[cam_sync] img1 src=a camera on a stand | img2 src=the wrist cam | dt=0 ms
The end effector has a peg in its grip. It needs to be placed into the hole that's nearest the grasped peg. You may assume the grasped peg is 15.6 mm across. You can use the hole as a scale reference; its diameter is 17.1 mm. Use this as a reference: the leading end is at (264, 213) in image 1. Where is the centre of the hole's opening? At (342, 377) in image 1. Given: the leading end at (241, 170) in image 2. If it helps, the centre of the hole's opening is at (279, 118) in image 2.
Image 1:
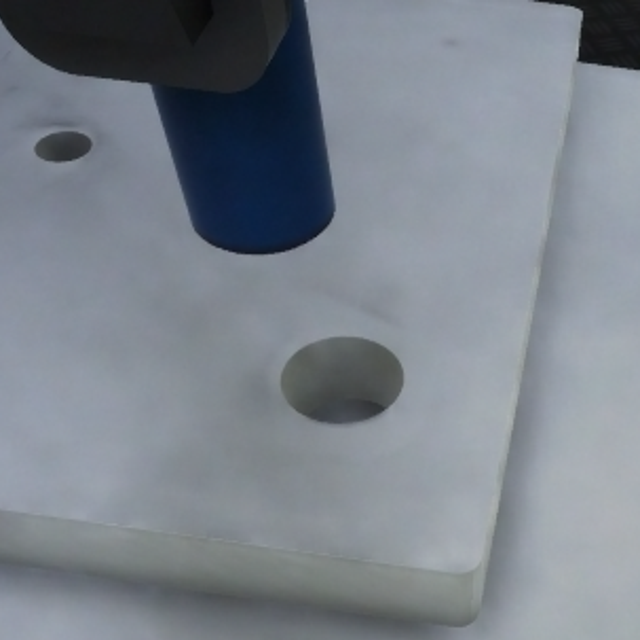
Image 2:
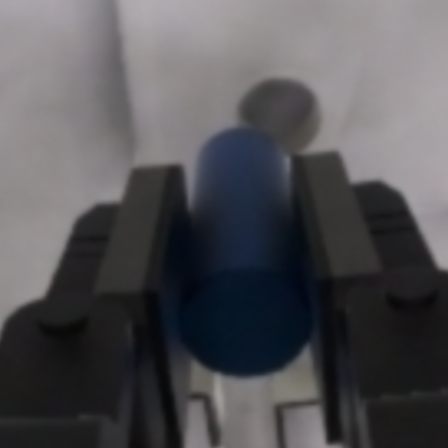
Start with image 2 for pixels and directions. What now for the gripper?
Swing the peg's rear end 2.0° to the far side, pivoting on its leading end. Move the peg 7.9 mm right and 4.1 mm to the far side. Then push it straight in.
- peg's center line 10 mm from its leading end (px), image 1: (246, 129)
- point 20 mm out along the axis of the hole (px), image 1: (328, 264)
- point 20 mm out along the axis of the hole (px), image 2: (285, 157)
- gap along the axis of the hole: 32.7 mm
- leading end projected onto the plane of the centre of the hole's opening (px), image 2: (238, 104)
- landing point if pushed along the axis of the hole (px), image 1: (300, 414)
